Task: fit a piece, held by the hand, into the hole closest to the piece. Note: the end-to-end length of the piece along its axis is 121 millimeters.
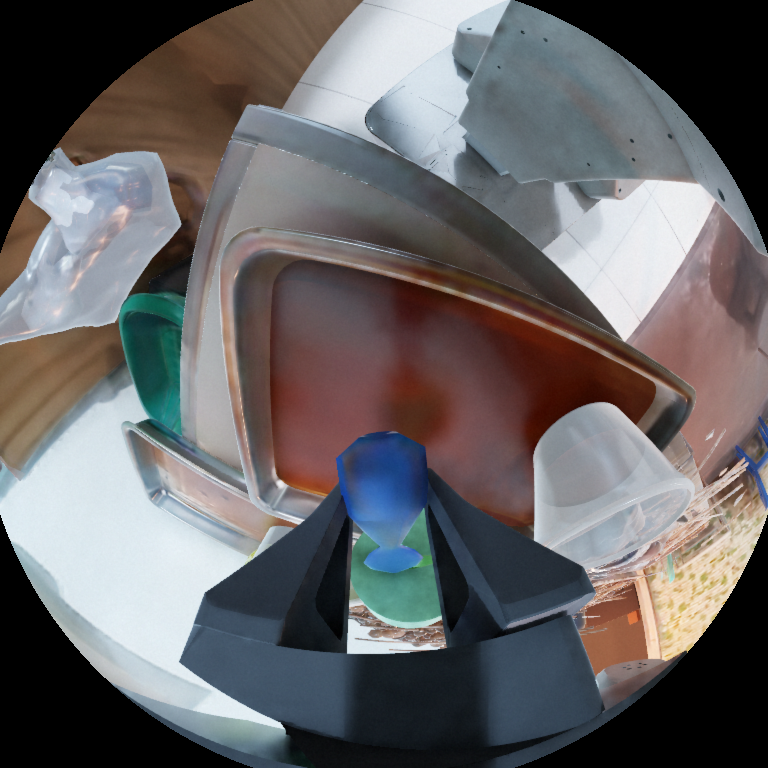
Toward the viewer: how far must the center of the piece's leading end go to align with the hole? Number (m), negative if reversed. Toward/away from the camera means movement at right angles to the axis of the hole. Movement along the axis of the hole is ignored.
-0.0053
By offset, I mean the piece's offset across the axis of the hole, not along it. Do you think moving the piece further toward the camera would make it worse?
Yes
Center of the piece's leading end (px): (394, 570)
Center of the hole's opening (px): (412, 562)
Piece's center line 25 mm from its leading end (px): (393, 558)
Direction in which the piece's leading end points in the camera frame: [0.06, 0.82, 0.57]
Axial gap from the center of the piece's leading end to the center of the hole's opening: 0.0014 m
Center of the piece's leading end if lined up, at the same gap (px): (412, 562)
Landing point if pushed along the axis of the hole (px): (394, 571)
